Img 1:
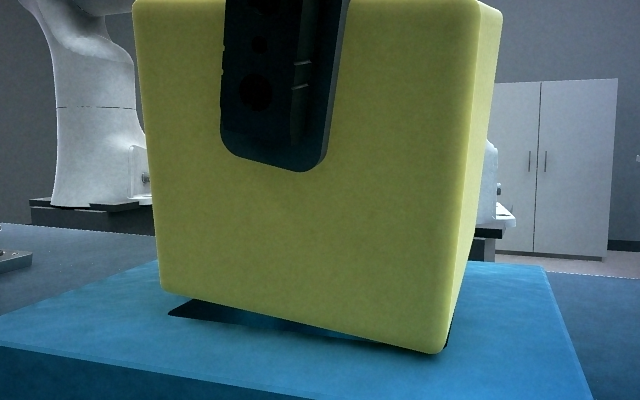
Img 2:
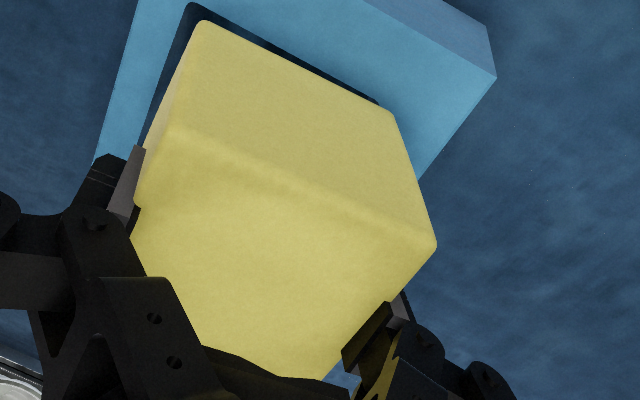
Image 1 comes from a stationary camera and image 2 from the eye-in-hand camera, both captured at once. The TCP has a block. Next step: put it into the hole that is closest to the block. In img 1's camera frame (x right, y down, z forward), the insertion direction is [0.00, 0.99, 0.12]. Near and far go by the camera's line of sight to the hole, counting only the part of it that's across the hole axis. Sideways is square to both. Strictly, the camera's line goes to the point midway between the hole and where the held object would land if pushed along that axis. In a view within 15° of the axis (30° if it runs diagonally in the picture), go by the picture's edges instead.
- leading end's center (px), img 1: (336, 261)
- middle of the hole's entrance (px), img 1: (335, 288)
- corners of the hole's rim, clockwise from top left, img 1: (162, 315), (275, 254), (464, 269), (445, 351)
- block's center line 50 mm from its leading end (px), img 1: (341, 85)
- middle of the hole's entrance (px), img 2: (247, 133)
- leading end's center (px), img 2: (256, 149)
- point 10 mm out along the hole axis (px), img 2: (240, 146)
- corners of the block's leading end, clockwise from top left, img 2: (200, 14), (394, 112), (298, 250), (126, 185)
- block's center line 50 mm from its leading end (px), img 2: (248, 242)
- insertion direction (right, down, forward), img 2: [0.16, -0.58, 0.80]
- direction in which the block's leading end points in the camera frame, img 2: [-0.05, -0.59, 0.81]
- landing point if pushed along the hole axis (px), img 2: (263, 136)
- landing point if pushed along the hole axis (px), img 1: (336, 294)
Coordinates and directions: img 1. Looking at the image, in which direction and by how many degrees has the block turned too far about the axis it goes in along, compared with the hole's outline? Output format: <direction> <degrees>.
clockwise 2
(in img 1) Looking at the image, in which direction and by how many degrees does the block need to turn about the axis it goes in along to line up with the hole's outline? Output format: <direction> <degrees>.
counterclockwise 2
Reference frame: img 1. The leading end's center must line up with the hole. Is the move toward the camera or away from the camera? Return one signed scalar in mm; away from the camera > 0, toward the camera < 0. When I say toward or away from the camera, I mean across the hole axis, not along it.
+5.9
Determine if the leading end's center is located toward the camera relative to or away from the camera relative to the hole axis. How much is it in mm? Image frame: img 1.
toward, 5.9 mm
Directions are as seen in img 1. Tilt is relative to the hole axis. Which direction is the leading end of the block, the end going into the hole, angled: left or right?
left
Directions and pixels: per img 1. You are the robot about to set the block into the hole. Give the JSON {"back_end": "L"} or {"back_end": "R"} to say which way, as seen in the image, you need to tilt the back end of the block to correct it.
{"back_end": "L"}
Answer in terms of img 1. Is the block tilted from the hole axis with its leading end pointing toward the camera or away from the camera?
away
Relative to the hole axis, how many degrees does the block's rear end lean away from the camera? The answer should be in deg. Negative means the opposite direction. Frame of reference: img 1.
-12
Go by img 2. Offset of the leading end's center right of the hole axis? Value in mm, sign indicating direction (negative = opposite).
+5.5
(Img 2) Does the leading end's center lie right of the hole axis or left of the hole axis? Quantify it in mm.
right, 5.5 mm
